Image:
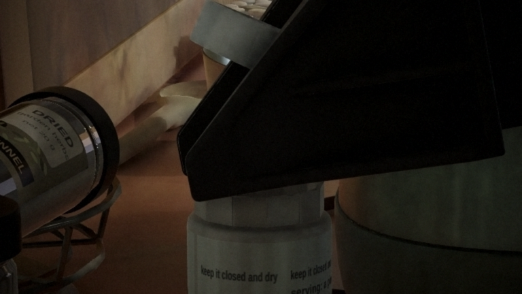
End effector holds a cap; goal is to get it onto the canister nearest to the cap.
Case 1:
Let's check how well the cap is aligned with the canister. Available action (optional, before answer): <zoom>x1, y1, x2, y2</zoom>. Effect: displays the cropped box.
<zoom>120, 0, 400, 280</zoom>
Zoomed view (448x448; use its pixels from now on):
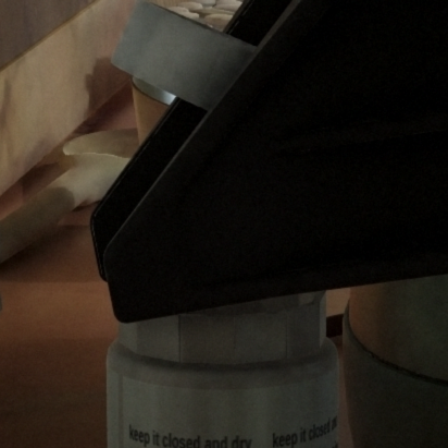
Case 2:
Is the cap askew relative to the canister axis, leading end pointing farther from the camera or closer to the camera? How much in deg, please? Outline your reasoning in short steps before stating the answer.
If it were straight, the cap would be seen about 80° from end-on
It's seen about 88° from end-on
Its upper end leans 88 - 80 = 8° farther from the camera, so its leading end points closer to the camera
Final answer: 8° closer
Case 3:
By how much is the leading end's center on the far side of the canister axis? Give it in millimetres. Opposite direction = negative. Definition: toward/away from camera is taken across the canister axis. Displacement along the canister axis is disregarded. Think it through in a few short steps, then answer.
Leading end at (223, 112), canister at (222, 293)
Gap along the axis ≈ 33.1 mm
Pushed straight on, it lands at (224, 305)
Its miss has a component of 12.3 px closer to the camera
Scale that way ≈ 1.32 px/mm
Offset = 12.3 / 1.32 = 9.3 mm
Final answer: -9.3
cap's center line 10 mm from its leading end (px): (247, 57)
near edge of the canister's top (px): (222, 317)
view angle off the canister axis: 77°
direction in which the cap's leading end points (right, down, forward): [-0.40, 0.91, 0.07]
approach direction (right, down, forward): [0.00, 0.98, 0.21]
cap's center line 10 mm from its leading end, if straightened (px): (223, 52)
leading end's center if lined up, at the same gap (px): (221, 103)
